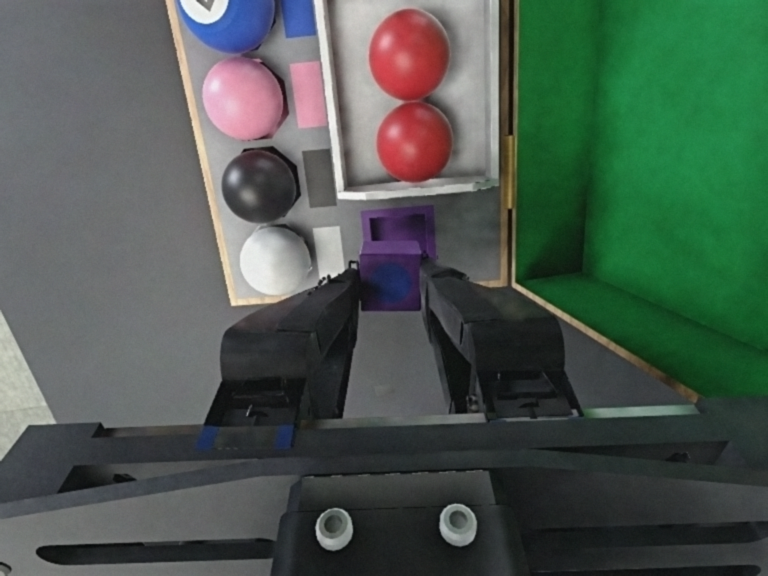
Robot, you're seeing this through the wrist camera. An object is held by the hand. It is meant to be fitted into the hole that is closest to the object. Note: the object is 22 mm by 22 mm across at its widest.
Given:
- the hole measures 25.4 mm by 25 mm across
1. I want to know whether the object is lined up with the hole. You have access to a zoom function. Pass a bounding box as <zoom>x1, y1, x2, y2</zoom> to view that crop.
<zoom>330, 180, 480, 330</zoom>
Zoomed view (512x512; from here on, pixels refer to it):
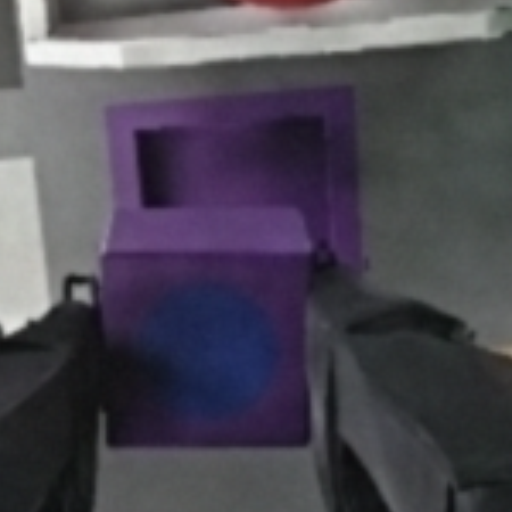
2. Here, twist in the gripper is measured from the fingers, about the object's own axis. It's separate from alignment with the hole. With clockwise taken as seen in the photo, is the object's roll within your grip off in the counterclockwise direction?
No
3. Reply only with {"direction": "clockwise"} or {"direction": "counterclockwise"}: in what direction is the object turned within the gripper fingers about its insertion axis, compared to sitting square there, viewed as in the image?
{"direction": "clockwise"}
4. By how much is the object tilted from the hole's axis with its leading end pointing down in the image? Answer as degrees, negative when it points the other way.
1
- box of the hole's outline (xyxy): [133, 116, 337, 313]
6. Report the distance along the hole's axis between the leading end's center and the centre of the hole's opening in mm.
Unclear from nearly end-on: roughly 9 to 30 mm. A look from the side would help.
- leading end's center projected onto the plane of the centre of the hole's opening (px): (208, 251)
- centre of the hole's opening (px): (237, 217)
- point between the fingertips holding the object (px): (205, 293)
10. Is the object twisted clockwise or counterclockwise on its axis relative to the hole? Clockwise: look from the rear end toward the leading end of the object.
clockwise
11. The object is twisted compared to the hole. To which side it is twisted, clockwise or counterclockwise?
Clockwise
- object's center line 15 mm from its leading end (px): (206, 333)
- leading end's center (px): (206, 297)
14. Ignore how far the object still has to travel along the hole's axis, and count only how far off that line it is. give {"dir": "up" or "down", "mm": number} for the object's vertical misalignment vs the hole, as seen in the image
{"dir": "down", "mm": 5}
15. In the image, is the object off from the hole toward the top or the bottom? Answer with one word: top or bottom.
bottom
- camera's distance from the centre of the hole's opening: 20.0 cm
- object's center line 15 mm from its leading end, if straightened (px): (204, 336)
